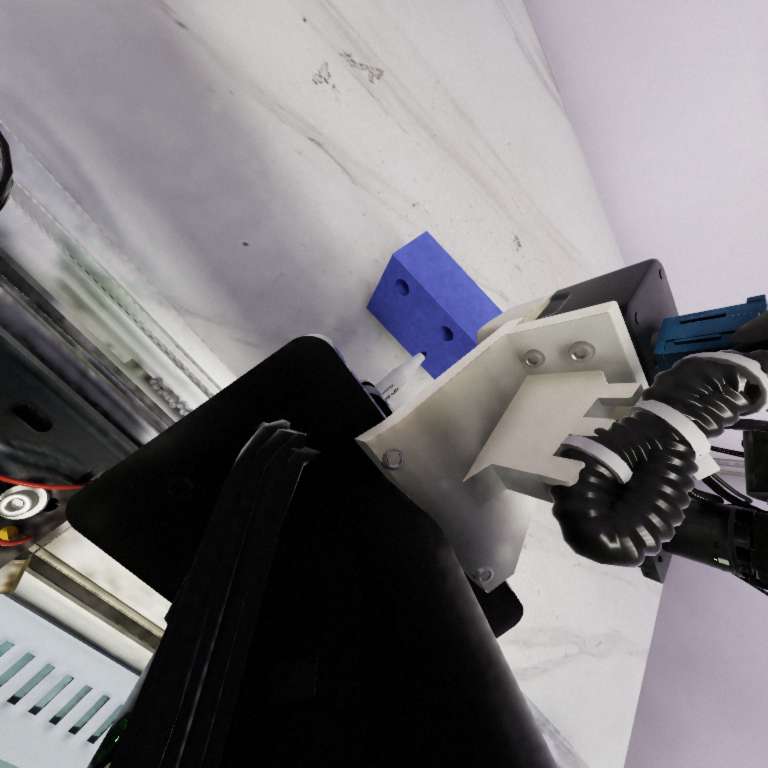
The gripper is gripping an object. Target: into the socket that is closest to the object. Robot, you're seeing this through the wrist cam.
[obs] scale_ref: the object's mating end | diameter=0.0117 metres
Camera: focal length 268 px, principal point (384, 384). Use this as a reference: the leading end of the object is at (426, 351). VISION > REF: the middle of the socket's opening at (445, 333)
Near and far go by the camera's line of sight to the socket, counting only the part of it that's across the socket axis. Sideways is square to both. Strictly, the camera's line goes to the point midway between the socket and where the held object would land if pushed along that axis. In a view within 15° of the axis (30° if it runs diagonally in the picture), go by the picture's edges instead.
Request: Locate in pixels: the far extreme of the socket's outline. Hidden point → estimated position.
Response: (441, 337)

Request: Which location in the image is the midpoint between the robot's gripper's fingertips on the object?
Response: (340, 426)

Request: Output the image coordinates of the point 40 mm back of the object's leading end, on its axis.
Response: (385, 388)

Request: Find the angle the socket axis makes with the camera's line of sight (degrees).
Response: 48 degrees

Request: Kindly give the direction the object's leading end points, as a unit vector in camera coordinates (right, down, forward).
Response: [0.71, -0.63, 0.32]

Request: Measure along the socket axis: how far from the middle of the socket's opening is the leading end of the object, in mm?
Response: 21.4 mm

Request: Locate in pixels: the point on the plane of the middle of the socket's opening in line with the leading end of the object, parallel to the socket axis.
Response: (443, 334)

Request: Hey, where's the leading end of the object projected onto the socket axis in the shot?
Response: (428, 350)

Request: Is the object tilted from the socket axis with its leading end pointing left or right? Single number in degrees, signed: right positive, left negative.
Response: 3

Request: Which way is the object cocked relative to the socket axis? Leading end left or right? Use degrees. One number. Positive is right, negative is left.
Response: 3

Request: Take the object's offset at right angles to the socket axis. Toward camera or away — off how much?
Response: 2.1 mm away from the camera.

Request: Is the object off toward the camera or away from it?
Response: away

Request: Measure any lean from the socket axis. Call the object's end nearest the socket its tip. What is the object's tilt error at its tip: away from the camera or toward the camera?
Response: The tip is off by 7° toward the camera.

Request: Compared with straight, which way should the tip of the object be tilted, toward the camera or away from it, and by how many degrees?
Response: Away from the camera, 7°

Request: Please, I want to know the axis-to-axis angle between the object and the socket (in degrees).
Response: 7 degrees
